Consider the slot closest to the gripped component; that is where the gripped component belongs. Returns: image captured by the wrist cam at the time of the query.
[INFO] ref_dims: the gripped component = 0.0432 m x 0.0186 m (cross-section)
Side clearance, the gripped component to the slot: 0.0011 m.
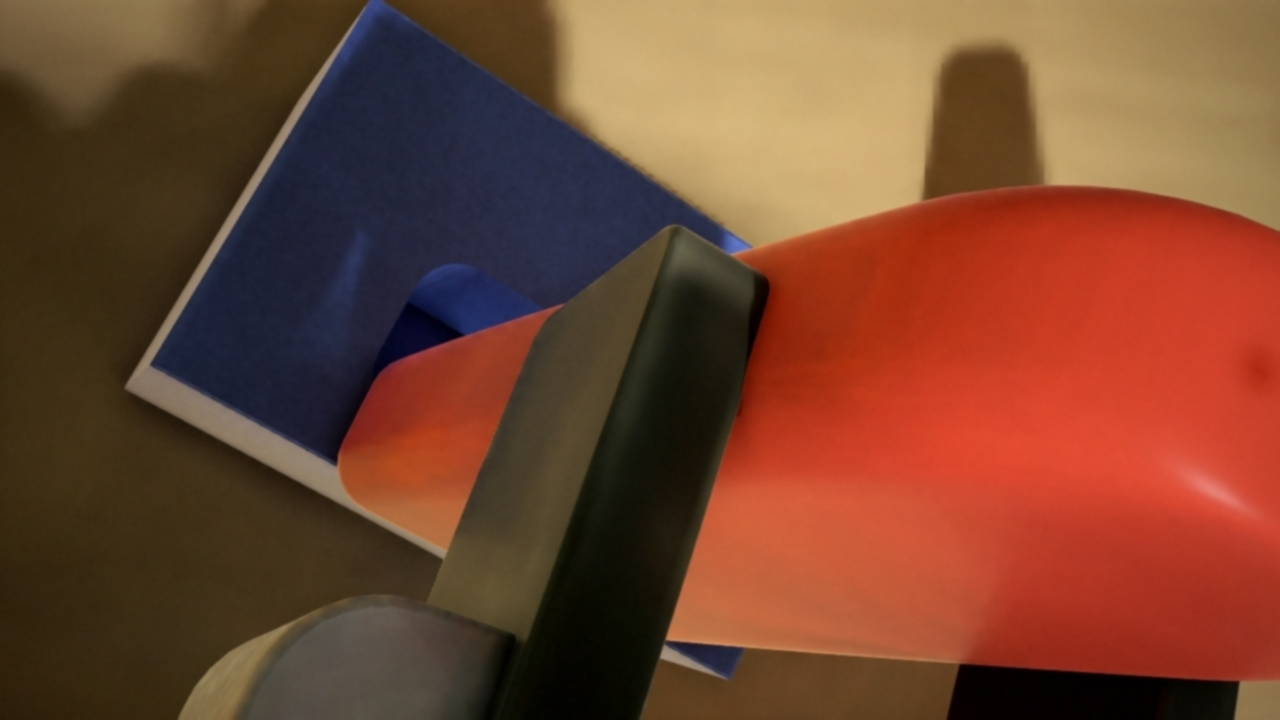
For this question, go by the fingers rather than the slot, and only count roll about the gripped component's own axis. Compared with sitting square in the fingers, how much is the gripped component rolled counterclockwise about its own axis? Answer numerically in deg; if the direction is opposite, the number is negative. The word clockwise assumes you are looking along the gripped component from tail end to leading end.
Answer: 0
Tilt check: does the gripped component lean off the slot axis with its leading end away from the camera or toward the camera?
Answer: Toward
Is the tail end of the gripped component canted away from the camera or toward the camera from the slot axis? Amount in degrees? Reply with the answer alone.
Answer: 3° away
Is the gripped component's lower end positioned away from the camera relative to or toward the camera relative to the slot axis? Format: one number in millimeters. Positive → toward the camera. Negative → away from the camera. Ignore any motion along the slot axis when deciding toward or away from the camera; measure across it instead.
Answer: 6.0
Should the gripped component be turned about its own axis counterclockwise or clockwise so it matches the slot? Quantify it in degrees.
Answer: 1° clockwise
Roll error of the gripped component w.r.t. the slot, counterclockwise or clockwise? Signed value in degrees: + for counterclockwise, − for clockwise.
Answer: 1
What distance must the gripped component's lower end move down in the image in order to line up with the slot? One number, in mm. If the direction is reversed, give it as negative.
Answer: -9.8
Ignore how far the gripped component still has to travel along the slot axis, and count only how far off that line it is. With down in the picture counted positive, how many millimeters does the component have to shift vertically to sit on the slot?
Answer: -9.8 mm
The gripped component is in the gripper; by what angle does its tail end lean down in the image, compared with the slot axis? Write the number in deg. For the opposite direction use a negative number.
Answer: -3
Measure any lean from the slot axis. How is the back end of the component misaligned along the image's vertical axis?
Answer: Tilted up
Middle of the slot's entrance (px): [559, 415]
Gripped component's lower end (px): [520, 499]
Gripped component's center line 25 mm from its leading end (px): [608, 490]
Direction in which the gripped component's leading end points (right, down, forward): [-0.43, 0.12, 0.89]
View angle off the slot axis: 20°
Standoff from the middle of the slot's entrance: 3.3 mm
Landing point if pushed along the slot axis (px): [511, 498]
